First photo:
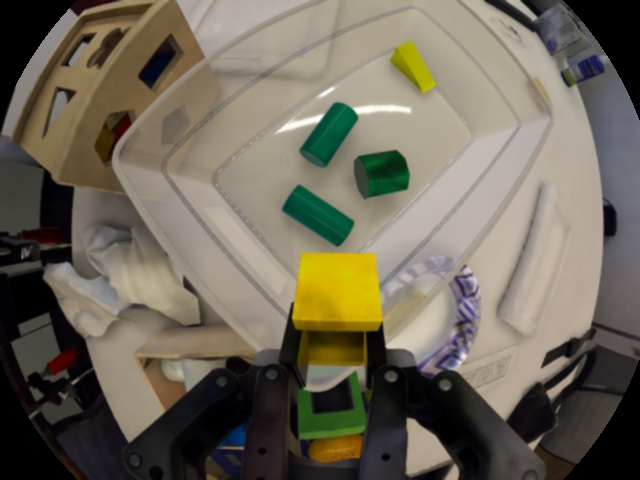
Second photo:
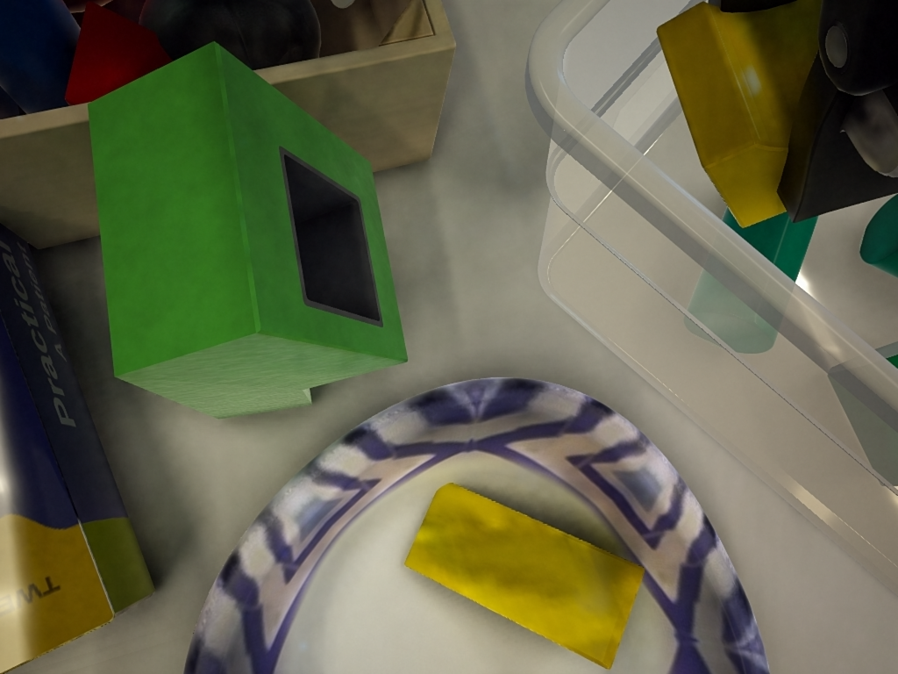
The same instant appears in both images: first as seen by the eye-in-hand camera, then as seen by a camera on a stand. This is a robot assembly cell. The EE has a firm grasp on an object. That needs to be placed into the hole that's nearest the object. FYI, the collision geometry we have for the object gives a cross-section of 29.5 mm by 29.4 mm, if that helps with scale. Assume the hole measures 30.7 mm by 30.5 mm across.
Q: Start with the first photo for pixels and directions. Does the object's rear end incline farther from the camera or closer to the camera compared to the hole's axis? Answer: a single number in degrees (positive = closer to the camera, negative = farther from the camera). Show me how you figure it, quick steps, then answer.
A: If it were straight, the object would be seen about 33° from end-on
It's seen about 20° from end-on
Its rear end leans 33 - 20 = 13° closer to the camera, so its leading end points farther from the camera
So: 13

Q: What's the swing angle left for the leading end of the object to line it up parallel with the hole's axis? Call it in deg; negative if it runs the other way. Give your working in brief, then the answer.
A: Leading end at (335, 341)
50 mm back along its center line: (337, 295)
If it were straight, that would be at (339, 274)
The difference has a component of 1.0 px left
At about 2.52 px/mm, that's 1.0 / 2.52 = 0.4 mm
Its rear end leans asin(0.4 / 50) = 0° that way
So: 0

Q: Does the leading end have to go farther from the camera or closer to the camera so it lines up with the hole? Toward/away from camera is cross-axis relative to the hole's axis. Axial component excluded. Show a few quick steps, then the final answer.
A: The first photo: leading end at (335, 341), hole at (331, 394)
The second photo: leading end at (700, 134), hole at (335, 244)
Let g be the gap along the axis, d the offset away from the first photo's camera, and s the offset to the right in the first photo
s ≈ 0.3 mm
In the first photo it looks 30.1 mm out along the axis: 0.34 g + 0.94 d = 30.1
In the second photo it looks 69.6 mm out along the axis: 0.9 g + 0.36 d - 0.24 s = 69.6
Solving: g = 75.5 mm, d = 4.7 mm
So: closer

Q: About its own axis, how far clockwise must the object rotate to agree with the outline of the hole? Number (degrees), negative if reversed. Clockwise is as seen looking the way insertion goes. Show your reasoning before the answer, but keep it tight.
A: Across its leading end, its midline runs from (309, 340) to (361, 341)
Matched to the hole, that would run from (309, 344) to (361, 337)
So it's rolled about 9° clockwise
So: -9

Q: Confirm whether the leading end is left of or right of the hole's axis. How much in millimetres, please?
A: right, 0.3 mm
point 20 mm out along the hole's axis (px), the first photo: (332, 385)
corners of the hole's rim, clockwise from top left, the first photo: (310, 379), (347, 375), (353, 408), (313, 412)
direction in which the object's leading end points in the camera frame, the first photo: [0.04, 0.71, 0.71]
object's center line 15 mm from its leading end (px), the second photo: (786, 93)
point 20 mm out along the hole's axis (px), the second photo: (419, 215)
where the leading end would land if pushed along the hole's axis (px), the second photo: (346, 253)
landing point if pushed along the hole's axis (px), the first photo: (332, 389)

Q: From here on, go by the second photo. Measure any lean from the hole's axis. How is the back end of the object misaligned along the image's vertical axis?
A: Tilted up

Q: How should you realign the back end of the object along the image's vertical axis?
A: Tilt it down

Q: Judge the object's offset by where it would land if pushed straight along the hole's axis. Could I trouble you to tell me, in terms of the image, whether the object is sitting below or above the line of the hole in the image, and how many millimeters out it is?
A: Below, 2.7 mm

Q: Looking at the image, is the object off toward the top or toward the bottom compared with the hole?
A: It's off toward the bottom of the image.

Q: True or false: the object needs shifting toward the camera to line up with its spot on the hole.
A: True

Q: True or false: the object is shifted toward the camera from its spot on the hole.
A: False
